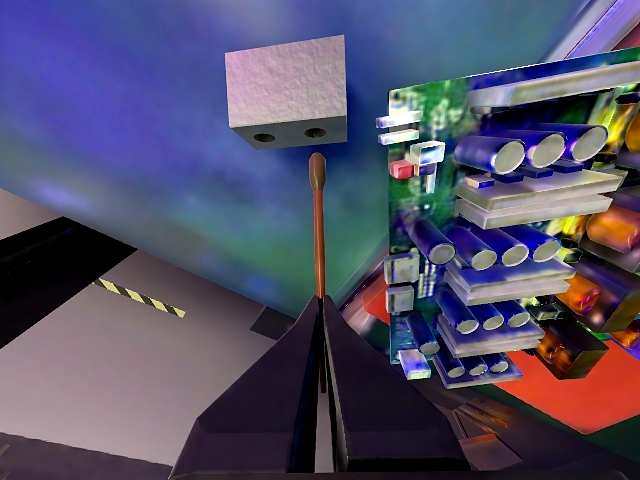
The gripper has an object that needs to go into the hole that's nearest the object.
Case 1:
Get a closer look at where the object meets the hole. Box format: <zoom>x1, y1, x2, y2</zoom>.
<zoom>270, 120, 380, 230</zoom>
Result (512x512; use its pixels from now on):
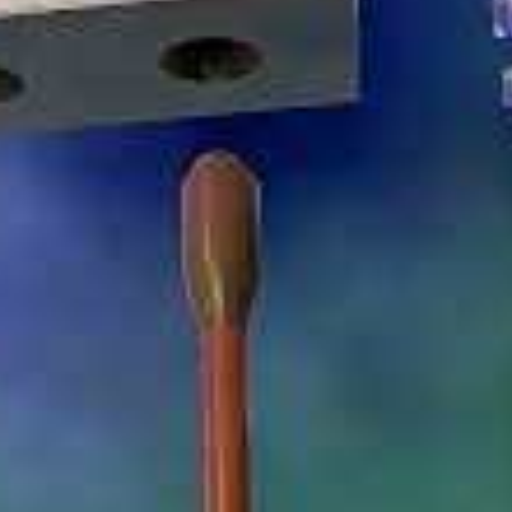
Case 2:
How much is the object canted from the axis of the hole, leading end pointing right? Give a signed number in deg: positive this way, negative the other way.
1
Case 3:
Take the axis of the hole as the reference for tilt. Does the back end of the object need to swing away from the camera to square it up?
Yes
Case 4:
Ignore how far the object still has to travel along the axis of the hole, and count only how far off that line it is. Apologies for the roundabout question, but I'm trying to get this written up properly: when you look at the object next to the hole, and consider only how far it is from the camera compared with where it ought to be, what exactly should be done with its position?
Move it farther from the camera
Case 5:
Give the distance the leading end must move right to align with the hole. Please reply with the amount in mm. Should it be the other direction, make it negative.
-0.6
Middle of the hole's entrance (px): (210, 60)
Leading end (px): (219, 162)
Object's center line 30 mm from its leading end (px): (226, 417)
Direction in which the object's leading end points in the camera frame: [-0.03, -0.99, 0.12]
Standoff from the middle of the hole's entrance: 12.4 mm
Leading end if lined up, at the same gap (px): (215, 169)
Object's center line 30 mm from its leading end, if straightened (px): (230, 424)
